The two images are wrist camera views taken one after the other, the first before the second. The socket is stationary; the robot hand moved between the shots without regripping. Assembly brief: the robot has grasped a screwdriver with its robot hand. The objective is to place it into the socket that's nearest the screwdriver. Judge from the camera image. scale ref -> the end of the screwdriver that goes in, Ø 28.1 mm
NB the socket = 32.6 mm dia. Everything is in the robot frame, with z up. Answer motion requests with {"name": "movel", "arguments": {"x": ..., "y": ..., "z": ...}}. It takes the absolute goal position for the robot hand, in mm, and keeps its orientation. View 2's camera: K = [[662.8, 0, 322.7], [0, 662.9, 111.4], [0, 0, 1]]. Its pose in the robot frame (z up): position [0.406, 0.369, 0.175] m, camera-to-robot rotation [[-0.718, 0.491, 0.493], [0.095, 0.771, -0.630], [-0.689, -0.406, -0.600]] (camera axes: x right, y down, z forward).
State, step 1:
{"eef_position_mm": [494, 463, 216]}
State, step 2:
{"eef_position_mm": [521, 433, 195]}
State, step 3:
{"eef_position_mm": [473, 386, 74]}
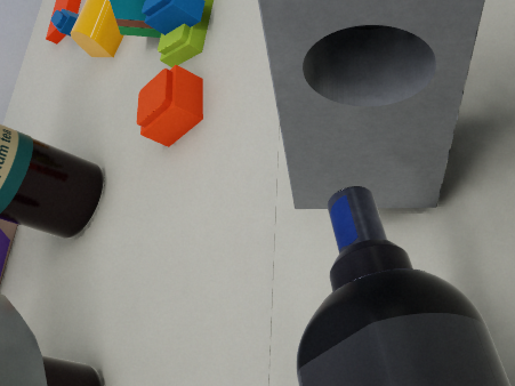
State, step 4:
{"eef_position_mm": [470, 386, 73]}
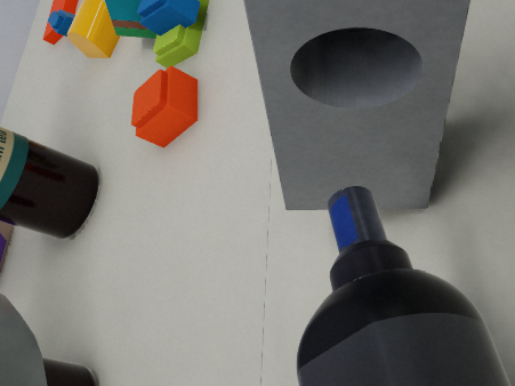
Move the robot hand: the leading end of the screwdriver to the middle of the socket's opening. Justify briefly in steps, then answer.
Now at [470, 386, 73]
Move by [-7, -34, -1]
x: 470 - 7 = 463
y: 386 - 34 = 352
z: 73 - 1 = 72
So: {"name": "movel", "arguments": {"x": 463, "y": 352, "z": 72}}

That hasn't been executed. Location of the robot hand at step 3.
[473, 386, 74]

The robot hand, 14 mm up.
{"name": "movel", "arguments": {"x": 470, "y": 386, "z": 87}}
